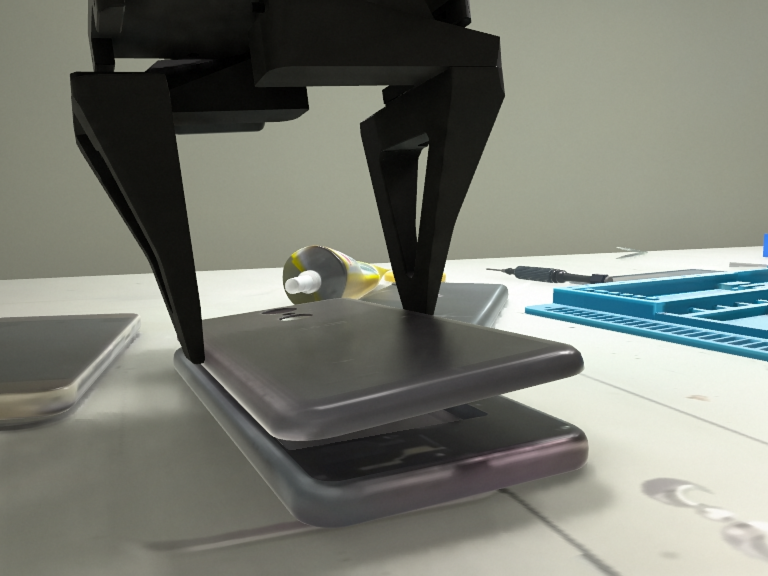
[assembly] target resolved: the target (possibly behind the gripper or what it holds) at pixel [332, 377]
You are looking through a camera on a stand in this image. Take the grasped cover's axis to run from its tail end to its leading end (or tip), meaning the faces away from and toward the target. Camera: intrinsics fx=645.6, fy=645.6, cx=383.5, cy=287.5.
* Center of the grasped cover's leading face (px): (331, 348)
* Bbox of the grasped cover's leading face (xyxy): [173, 306, 604, 450]
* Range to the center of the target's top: 19.5 cm
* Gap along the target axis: 9 mm
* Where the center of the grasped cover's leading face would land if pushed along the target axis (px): (332, 378)
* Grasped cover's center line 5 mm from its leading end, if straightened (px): (331, 331)
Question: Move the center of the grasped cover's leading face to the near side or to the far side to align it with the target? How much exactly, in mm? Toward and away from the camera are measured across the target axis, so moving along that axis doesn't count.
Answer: 1 mm to the far side
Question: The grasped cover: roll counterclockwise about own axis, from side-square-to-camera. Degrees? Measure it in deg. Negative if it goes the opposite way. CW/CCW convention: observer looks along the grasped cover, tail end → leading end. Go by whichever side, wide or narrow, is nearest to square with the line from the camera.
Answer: 19
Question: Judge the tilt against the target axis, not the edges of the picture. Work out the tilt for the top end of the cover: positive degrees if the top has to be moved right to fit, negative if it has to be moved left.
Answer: +5°
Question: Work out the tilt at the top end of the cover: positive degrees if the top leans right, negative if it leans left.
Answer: -5°
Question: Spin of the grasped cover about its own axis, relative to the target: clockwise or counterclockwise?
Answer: Clockwise
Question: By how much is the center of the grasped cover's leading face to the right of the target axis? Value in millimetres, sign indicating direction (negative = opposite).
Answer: 0
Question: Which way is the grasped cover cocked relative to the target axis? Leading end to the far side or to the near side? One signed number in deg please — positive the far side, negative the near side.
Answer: 0
